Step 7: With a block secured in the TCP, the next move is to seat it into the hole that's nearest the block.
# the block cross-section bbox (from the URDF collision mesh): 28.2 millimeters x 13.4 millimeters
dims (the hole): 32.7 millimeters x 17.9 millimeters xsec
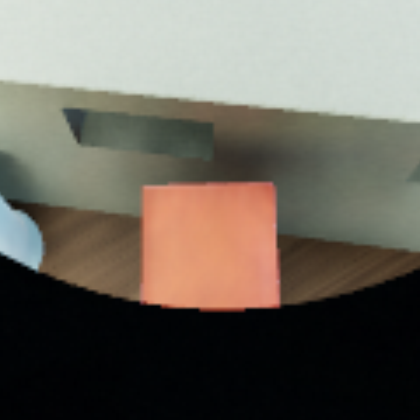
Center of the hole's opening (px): (140, 134)
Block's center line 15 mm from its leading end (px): (209, 256)

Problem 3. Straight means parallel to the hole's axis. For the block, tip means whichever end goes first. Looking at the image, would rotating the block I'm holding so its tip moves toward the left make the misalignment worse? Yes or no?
Yes

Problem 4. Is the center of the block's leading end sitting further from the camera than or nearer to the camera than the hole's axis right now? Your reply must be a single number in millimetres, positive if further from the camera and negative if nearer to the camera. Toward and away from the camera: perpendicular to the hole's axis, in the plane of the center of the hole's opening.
4.1

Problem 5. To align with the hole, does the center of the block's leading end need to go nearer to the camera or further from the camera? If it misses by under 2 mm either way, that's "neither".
Nearer
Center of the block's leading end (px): (207, 189)
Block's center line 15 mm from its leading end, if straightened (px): (198, 253)

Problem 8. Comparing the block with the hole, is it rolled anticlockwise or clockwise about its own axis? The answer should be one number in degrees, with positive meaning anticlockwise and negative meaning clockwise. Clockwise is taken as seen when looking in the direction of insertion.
0
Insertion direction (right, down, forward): [0.16, -0.93, 0.35]
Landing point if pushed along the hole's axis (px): (212, 155)
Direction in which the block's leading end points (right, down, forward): [-0.01, -0.99, 0.17]

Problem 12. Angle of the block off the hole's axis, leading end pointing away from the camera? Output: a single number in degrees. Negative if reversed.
-10

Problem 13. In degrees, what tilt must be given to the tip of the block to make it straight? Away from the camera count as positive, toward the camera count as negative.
+10°

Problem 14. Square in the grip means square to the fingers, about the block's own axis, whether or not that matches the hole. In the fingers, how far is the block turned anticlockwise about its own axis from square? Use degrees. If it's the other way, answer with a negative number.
-2
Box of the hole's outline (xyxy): [60, 106, 213, 160]
